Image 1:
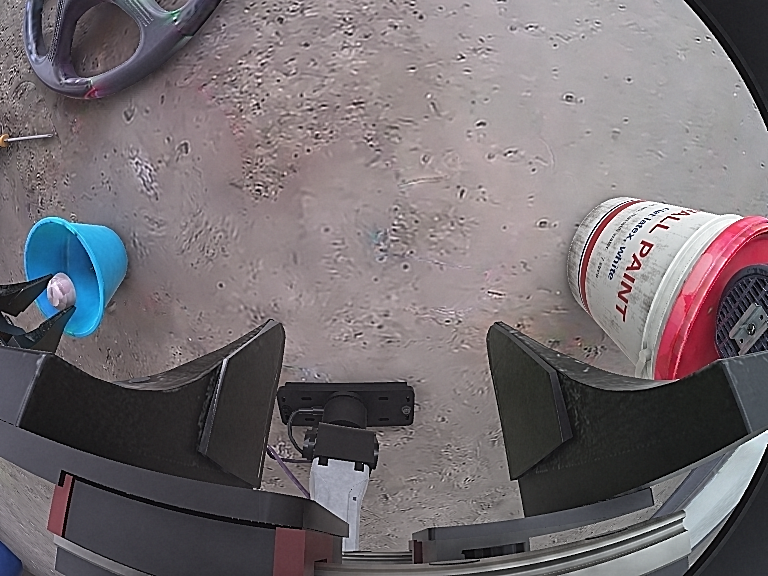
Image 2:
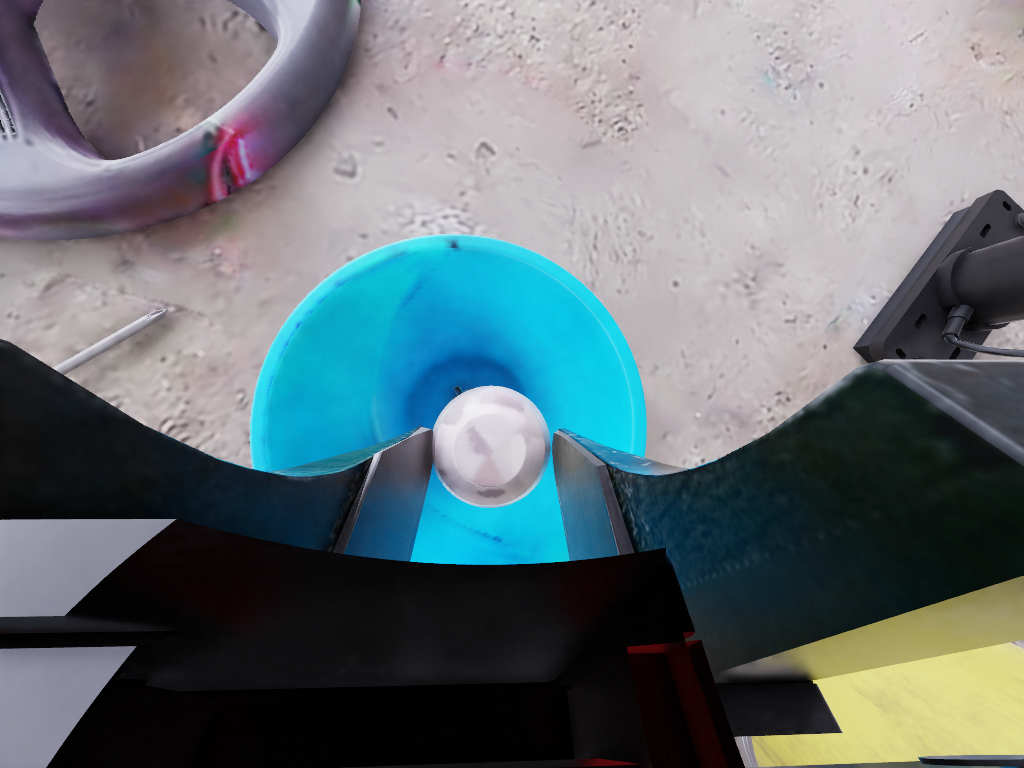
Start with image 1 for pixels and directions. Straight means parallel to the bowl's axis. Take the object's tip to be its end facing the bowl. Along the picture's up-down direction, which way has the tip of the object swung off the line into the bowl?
Downward
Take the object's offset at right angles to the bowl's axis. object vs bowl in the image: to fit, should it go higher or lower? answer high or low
high
